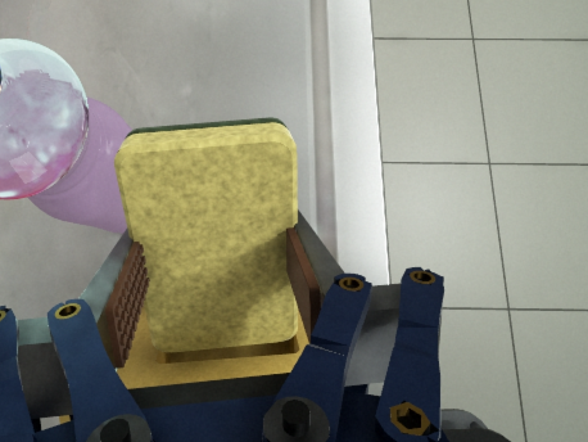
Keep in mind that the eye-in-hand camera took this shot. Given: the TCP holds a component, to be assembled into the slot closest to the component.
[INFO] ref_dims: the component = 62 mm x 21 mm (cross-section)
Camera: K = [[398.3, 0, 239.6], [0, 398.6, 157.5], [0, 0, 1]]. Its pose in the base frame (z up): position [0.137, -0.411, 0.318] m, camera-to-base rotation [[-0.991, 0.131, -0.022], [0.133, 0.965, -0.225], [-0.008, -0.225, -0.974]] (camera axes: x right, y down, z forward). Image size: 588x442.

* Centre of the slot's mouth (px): (227,341)
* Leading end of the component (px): (225,330)
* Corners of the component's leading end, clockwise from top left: (165,319), (284,308), (292,343), (160,356)
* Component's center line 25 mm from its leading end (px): (221,287)
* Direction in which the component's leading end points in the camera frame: [0.06, 0.91, 0.41]
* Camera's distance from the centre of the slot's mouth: 20.1 cm
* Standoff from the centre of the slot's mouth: 7 mm
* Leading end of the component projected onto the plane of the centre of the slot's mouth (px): (227,345)
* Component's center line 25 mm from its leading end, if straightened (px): (221,280)

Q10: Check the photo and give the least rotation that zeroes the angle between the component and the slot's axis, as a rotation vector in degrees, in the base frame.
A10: [12, -1, 0]

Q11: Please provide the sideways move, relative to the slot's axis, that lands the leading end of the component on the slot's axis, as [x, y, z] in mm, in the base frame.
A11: [-0.4, -0.9, -2.0]

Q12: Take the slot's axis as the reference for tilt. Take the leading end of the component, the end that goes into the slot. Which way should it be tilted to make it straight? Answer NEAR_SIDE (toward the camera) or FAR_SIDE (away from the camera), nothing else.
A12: NEAR_SIDE

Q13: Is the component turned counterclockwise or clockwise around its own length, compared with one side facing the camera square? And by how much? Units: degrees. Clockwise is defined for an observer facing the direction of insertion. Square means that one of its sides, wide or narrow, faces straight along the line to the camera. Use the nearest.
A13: 3 deg clockwise

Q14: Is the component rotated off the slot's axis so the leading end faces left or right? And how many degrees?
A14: 1 deg right

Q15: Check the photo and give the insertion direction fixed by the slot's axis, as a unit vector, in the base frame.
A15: [0.06, 0.90, -0.42]
